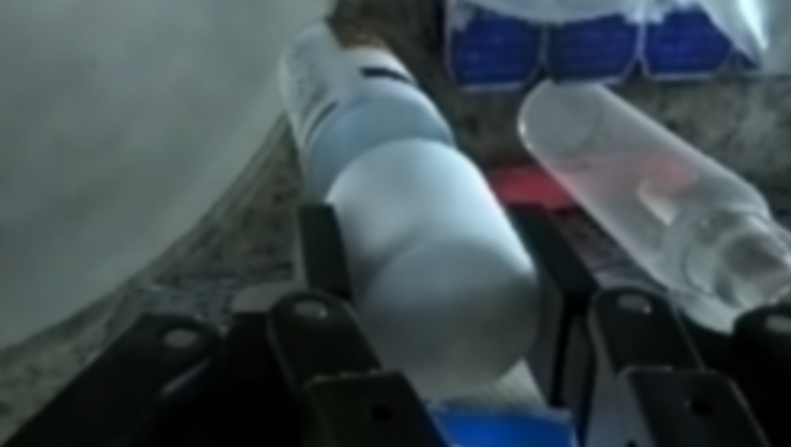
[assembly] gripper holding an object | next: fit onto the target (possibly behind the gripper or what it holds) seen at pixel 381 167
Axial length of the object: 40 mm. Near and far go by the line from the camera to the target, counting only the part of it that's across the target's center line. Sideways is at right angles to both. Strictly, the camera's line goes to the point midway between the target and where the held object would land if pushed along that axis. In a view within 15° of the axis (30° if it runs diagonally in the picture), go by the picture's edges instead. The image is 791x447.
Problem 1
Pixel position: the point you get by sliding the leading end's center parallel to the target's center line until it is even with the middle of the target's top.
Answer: [387, 177]
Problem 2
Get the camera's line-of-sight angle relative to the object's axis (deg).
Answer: 26.6°
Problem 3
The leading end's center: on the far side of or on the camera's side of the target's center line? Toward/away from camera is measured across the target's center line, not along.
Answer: Far side
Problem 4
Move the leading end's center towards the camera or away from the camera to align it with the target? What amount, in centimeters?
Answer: Towards, 0.28 cm
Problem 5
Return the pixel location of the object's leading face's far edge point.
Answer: [438, 283]
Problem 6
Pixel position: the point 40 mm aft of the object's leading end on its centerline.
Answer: [443, 320]
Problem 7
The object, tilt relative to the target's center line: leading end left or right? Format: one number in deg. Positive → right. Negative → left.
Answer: 2.8
